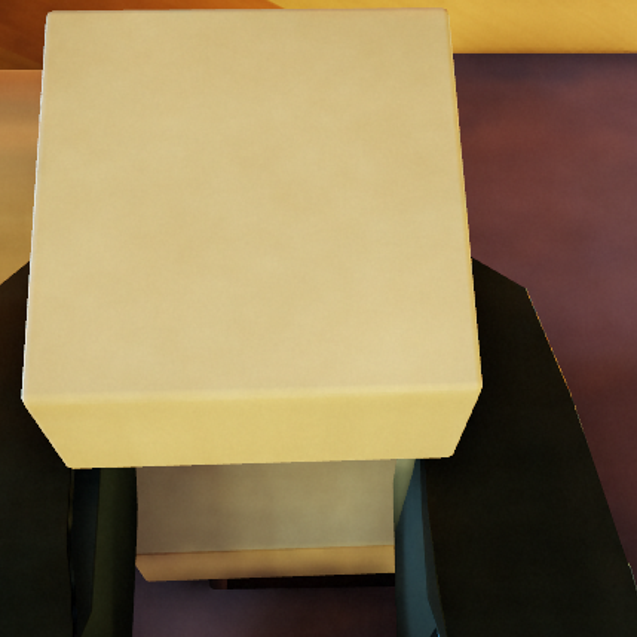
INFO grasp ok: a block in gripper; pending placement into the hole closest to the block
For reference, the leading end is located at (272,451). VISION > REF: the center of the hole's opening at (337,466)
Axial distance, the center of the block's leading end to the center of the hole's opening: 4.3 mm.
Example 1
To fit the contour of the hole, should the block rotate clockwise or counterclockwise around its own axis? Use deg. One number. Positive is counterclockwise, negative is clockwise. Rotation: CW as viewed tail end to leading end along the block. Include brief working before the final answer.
Across its leading end, its midline runs from (148,455) to (394,448)
Matched to the hole, that would run from (148,452) to (394,450)
So it's rolled about 1° counterclockwise
So: -1

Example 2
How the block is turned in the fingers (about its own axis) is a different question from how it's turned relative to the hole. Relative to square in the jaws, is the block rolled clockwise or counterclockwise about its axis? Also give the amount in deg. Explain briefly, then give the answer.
Across its leading end, its midline runs from (148,455) to (394,448)
Square in the fingers, that would run from (148,453) to (394,450)
So it's rolled about 1° counterclockwise
So: counterclockwise, 1°

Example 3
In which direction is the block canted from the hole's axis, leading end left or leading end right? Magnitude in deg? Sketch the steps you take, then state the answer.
Leading end at (272,451)
50 mm back along its center line: (257,262)
If it were straight, that would be at (248,162)
The difference has a component of 8.3 px right
At about 13.12 px/mm, that's 8.3 / 13.12 = 0.6 mm
Its tail end leans asin(0.6 / 50) = 1° that way, so its leading end points left
So: left, 1°

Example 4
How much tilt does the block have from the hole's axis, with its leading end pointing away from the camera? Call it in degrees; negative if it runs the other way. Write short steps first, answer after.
Leading end at (272,451)
50 mm back along its center line: (257,262)
If it were straight, that would be at (248,162)
The difference has a component of 93.0 px toward the camera
At about 10.27 px/mm, that's 93.0 / 10.27 = 9.1 mm
Its tail end leans asin(9.1 / 50) = 10° that way, so its leading end points away from the camera
So: 10

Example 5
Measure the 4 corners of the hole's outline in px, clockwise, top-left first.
(218,359), (450,357), (469,585), (209,589)

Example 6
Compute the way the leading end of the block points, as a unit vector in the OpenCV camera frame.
[-0.04, 0.36, 0.93]

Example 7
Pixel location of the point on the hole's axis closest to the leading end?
(337,450)

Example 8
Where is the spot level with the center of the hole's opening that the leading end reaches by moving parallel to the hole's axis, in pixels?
(273,467)
